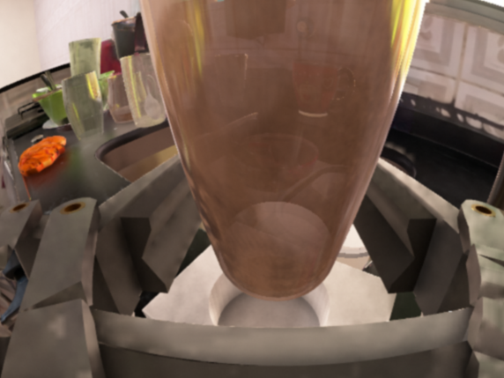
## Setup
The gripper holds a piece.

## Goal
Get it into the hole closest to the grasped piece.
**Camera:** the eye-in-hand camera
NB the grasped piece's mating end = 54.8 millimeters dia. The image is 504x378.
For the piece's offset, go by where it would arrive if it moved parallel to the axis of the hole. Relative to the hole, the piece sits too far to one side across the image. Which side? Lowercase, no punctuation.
right
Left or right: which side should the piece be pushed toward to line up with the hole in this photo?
left
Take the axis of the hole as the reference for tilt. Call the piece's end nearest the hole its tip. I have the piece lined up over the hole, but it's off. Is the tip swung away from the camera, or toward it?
Away from the camera.
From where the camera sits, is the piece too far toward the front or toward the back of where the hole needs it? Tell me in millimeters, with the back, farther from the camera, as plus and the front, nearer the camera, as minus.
+13 mm
